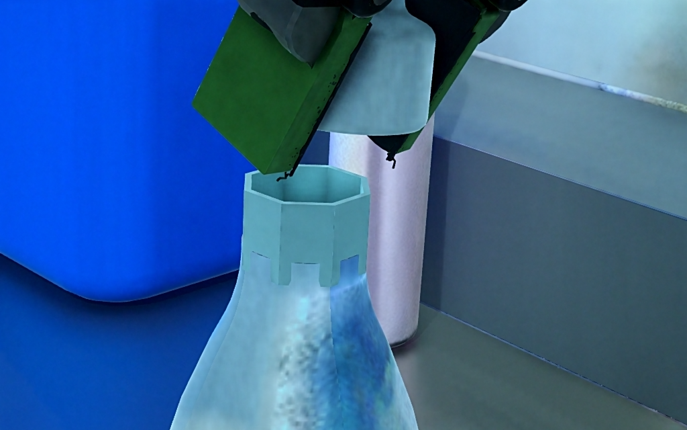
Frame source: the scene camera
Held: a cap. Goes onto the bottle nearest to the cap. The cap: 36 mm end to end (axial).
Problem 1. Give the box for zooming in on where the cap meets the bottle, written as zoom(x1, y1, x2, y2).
zoom(160, 0, 540, 380)
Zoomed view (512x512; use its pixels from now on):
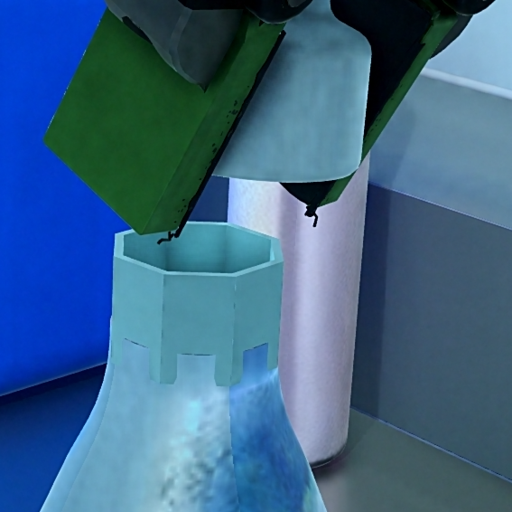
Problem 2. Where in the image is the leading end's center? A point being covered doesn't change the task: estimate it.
(245, 159)
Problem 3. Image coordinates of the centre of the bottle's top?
(198, 246)
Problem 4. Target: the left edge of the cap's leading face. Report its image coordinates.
(132, 148)
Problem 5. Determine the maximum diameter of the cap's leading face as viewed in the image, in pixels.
227 px
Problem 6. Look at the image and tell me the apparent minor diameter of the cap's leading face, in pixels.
43 px
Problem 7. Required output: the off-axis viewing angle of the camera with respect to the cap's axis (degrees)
79°
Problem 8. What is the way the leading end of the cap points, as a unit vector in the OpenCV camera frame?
[-0.10, 0.96, 0.26]
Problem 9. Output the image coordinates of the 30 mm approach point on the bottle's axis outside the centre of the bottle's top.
(206, 66)
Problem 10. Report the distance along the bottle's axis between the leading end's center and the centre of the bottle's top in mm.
18.8 mm
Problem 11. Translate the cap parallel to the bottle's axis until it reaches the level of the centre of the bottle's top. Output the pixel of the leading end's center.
(239, 275)
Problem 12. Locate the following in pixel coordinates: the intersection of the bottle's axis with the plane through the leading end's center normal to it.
(203, 135)
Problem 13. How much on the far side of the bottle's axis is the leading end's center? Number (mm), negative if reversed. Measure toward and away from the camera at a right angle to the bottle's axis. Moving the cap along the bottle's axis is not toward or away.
-12.8
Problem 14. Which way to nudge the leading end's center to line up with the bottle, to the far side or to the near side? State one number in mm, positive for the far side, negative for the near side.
12.8
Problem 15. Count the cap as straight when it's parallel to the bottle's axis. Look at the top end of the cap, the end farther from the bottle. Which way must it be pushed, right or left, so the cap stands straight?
Left
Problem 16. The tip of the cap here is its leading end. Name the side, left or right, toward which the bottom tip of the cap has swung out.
left
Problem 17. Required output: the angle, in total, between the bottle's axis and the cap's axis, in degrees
6°
